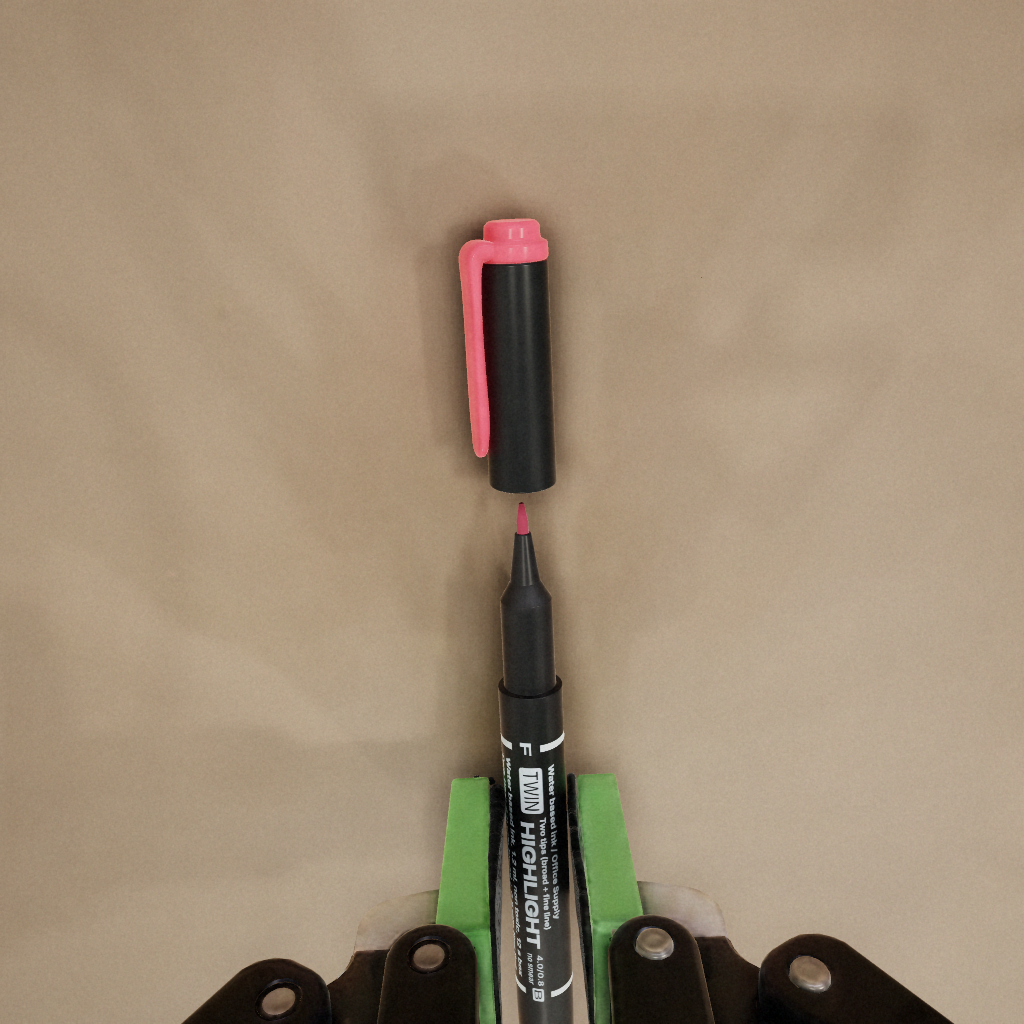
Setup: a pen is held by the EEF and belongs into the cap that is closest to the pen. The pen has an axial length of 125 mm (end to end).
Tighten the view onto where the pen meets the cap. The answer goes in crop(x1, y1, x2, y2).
crop(420, 450, 670, 700)
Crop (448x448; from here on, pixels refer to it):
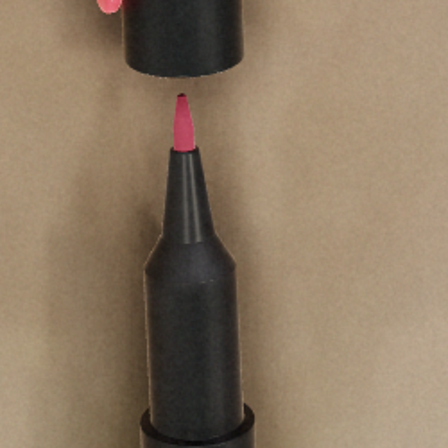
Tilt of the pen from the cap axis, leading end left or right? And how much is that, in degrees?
0 degrees
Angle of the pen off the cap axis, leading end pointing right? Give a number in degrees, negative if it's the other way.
0
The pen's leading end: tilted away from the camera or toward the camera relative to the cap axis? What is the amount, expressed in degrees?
away, 6 degrees
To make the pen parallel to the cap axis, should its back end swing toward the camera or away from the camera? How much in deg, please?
away, 6 degrees
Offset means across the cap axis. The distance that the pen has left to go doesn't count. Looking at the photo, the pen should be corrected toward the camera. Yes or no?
No
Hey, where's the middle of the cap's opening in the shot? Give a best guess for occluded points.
(184, 57)
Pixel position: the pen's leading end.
(181, 93)
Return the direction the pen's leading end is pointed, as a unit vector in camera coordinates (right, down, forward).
[-0.05, -0.96, -0.28]
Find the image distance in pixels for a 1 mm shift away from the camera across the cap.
3.8
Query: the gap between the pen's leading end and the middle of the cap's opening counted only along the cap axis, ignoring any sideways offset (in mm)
2.4 mm
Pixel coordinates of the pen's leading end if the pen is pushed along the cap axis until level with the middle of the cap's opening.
(180, 67)
